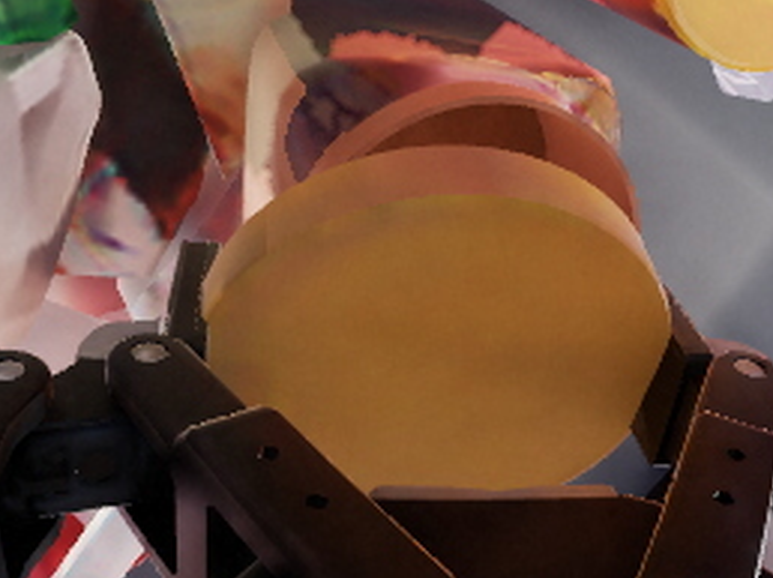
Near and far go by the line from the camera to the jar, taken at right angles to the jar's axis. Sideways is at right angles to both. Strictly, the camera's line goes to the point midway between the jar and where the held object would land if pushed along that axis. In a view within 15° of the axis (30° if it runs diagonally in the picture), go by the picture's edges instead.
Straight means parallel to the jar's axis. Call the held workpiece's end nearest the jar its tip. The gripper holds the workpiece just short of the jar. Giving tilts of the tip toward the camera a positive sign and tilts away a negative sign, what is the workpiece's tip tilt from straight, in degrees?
+5.8°
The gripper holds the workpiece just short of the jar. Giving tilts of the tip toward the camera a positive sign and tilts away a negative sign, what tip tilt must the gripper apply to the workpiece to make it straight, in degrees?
-5.8°
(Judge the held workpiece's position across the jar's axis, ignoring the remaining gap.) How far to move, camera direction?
10.2 mm away from the camera.
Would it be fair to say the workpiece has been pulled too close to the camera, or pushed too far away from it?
pulled
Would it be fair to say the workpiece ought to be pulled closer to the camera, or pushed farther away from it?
pushed
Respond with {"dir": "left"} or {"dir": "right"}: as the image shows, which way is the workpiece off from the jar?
{"dir": "left"}
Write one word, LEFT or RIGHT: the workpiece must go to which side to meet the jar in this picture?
RIGHT
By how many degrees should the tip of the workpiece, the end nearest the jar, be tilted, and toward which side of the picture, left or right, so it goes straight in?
13.6° to the left
